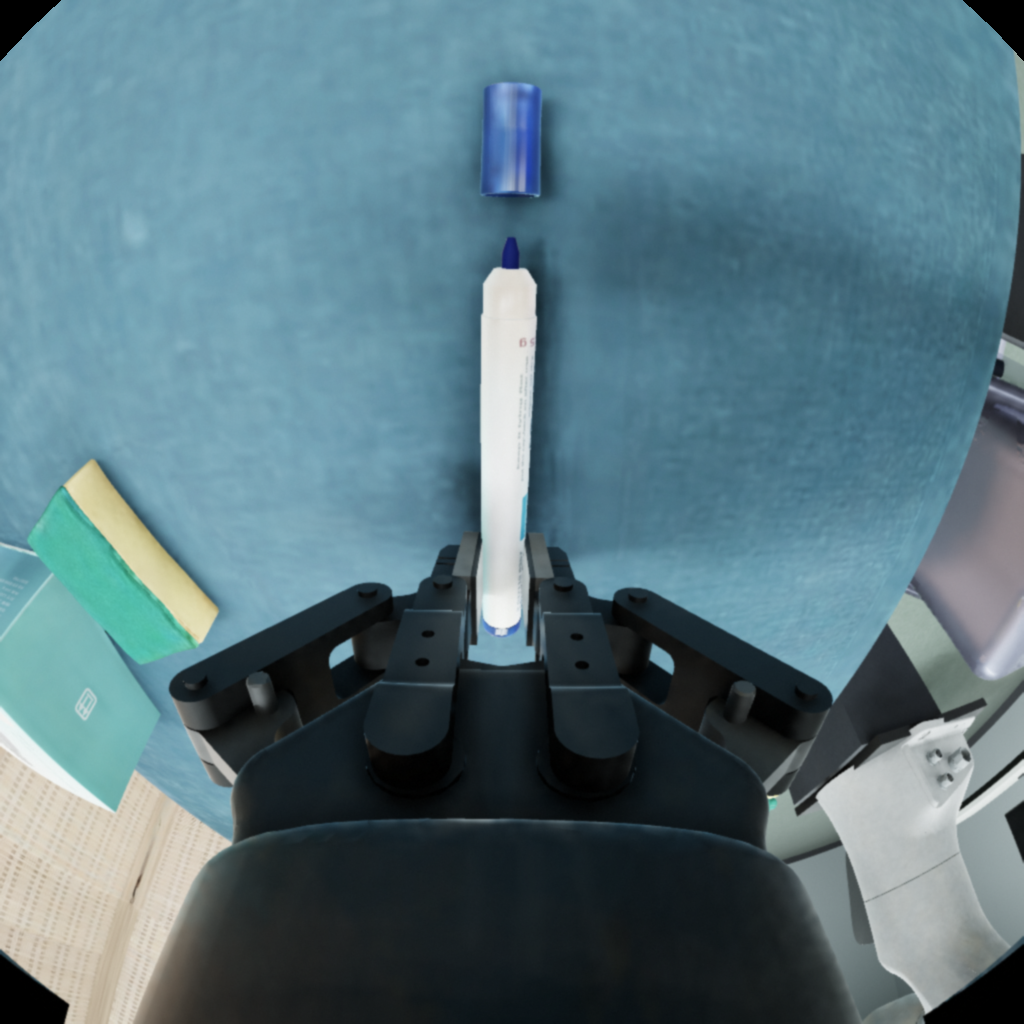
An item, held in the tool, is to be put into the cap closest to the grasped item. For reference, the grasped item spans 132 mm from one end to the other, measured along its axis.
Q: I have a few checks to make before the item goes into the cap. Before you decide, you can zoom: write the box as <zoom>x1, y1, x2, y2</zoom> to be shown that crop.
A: <zoom>420, 130, 630, 340</zoom>
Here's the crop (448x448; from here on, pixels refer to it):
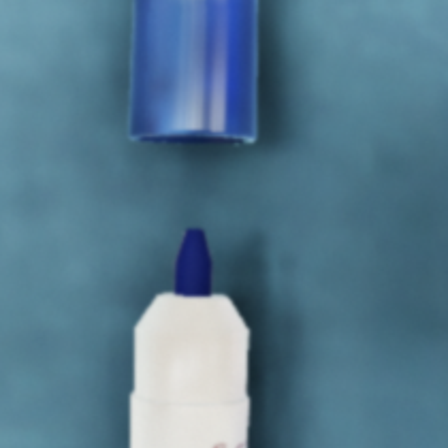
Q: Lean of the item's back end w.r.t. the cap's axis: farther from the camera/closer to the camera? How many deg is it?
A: 0°
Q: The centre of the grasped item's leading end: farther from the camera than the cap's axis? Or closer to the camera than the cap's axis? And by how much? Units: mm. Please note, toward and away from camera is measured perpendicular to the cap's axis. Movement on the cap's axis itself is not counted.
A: Unclear from this view: somewhere between 17.0 mm closer and 1.0 mm closer. A closer look or another angle would help.
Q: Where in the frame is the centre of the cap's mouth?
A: (192, 139)
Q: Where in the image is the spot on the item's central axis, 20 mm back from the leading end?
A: (190, 393)
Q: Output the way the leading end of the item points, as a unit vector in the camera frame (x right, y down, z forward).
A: [0.03, -0.83, -0.56]
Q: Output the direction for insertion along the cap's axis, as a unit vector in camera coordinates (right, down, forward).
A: [0.02, -0.83, -0.56]
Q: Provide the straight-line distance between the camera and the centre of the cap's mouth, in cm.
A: 12.8 cm
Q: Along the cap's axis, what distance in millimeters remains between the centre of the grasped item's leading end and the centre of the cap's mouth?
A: 11.3 mm
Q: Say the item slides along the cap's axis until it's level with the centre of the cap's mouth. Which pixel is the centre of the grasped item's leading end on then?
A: (196, 134)
